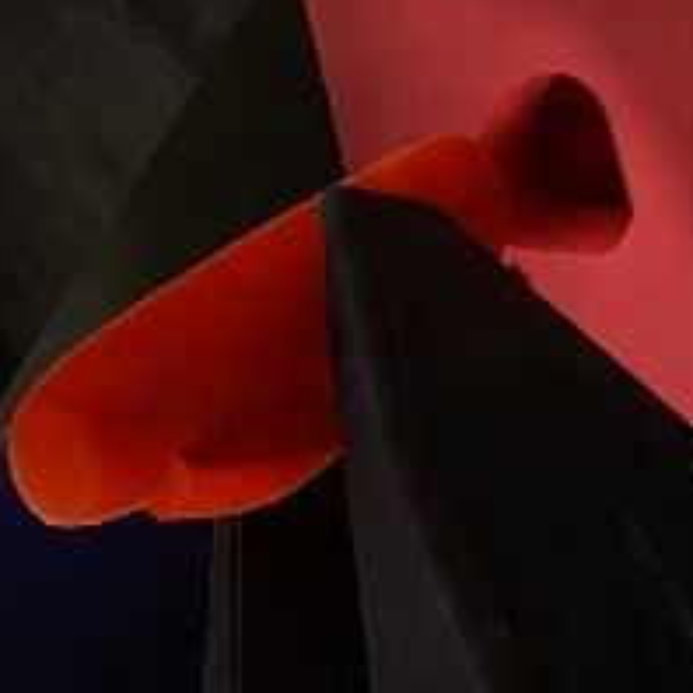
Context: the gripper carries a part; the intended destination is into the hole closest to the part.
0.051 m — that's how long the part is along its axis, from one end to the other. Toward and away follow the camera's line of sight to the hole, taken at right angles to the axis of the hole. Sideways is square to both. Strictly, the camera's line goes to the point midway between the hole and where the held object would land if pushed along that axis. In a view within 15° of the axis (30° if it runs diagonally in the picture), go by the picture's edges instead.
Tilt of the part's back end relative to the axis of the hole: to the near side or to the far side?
Far side

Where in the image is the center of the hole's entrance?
(546, 168)

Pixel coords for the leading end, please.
(449, 229)

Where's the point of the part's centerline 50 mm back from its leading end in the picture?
(58, 468)

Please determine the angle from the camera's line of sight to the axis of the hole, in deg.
33.8°

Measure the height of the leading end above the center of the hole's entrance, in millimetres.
22.5 mm

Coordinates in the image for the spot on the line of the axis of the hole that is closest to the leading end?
(448, 228)
